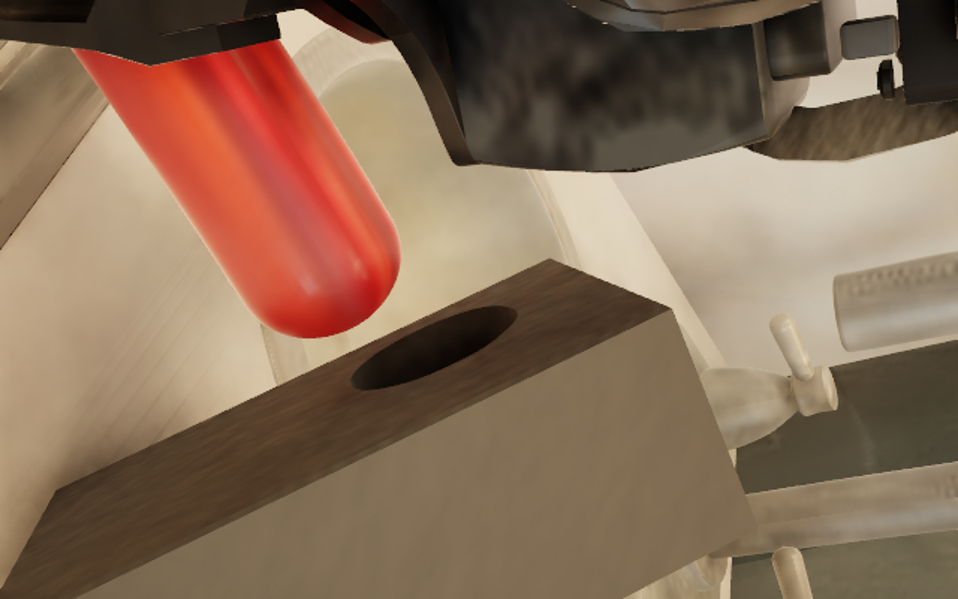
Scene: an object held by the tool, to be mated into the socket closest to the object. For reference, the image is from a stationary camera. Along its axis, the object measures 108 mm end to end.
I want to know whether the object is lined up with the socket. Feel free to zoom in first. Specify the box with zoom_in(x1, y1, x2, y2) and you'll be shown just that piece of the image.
zoom_in(90, 0, 670, 580)
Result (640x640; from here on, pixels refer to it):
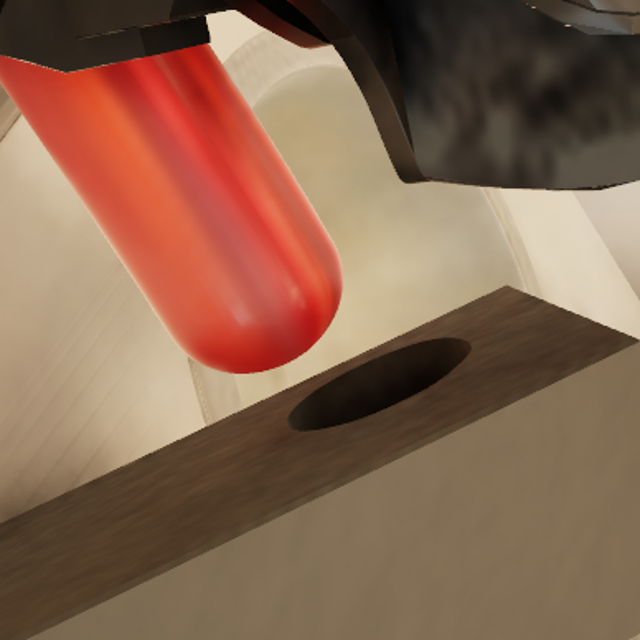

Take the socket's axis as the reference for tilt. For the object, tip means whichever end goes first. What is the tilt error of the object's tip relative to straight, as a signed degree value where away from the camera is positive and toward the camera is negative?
-7.5°

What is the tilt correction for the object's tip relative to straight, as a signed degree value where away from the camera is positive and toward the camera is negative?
+7.5°

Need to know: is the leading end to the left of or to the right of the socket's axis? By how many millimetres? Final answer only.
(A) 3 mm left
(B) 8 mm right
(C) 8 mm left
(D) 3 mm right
C

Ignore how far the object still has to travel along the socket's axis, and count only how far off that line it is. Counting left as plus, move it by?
-8 mm

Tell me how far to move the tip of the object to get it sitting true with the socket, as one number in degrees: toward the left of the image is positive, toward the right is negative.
10.4°

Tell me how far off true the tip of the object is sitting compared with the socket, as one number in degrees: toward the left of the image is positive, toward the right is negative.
-10.4°

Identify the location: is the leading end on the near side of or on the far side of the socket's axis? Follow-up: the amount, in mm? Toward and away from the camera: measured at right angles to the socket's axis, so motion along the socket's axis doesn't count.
7 mm to the far side

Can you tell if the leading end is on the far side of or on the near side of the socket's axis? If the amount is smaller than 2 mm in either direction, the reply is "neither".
far side
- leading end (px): (302, 354)
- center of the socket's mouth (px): (379, 381)
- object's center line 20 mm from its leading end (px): (217, 235)
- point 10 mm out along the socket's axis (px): (349, 314)
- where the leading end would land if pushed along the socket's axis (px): (320, 395)
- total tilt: 12.8°
